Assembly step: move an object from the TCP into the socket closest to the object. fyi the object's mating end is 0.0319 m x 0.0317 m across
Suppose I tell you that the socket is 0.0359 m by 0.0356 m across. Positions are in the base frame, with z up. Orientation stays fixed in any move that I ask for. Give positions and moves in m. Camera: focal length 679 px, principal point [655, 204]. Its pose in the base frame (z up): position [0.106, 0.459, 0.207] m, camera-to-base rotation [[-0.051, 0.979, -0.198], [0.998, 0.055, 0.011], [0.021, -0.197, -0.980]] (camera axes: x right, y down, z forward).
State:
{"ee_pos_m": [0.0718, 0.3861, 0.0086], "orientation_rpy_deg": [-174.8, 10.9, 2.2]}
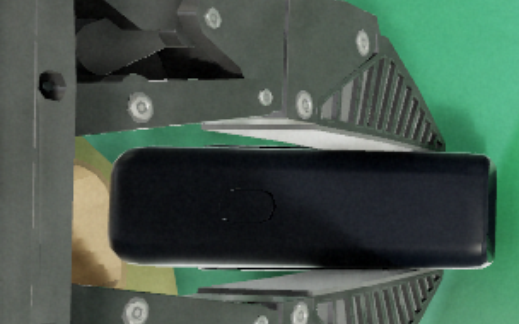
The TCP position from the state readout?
[0.0718, 0.3861, 0.0086]
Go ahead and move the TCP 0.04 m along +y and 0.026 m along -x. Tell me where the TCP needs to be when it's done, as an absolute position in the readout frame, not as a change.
[0.0458, 0.4261, 0.0086]
